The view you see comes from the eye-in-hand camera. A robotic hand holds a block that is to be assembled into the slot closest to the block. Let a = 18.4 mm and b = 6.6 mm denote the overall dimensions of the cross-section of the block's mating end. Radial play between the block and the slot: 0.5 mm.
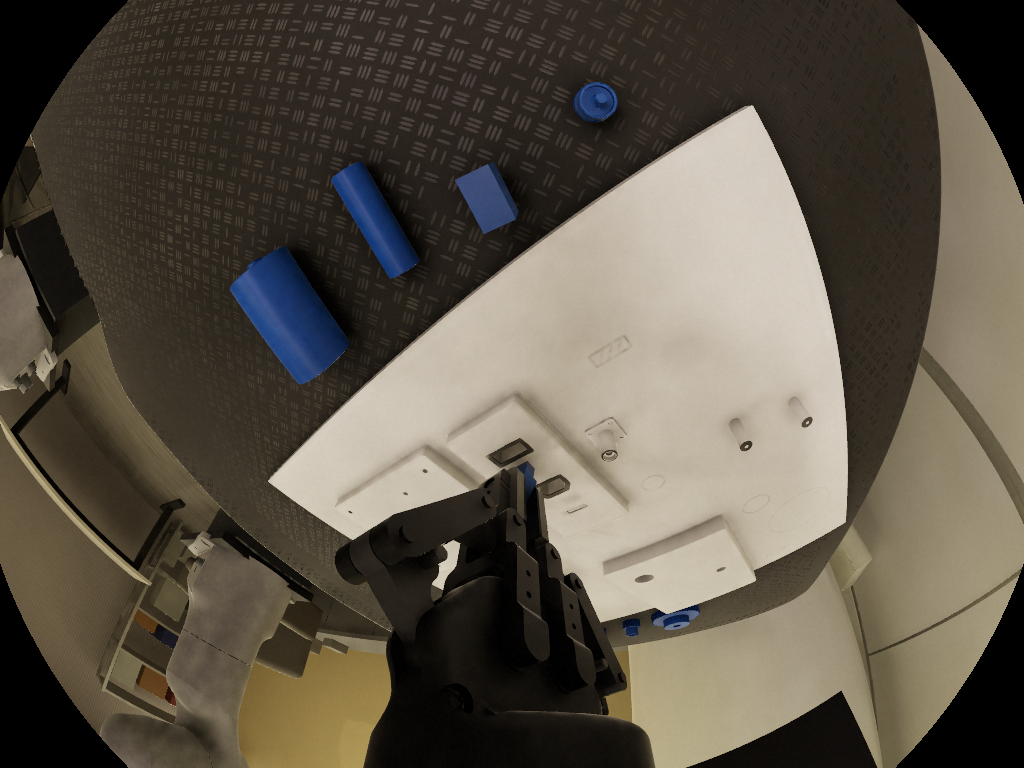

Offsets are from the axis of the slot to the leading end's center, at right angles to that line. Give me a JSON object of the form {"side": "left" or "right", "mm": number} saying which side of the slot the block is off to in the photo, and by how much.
{"side": "right", "mm": 5.1}
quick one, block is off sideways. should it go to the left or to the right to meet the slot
to the left
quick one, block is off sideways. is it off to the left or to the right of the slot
to the right
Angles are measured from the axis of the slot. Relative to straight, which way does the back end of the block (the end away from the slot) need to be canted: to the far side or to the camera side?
Far side
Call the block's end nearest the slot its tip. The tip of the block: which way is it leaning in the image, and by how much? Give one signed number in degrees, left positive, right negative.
-5°
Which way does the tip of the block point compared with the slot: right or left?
Right
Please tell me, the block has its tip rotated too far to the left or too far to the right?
Too far to the right.
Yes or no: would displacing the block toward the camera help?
Yes
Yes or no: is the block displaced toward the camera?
No
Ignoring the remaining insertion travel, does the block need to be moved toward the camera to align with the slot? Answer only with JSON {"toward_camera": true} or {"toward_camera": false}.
{"toward_camera": true}
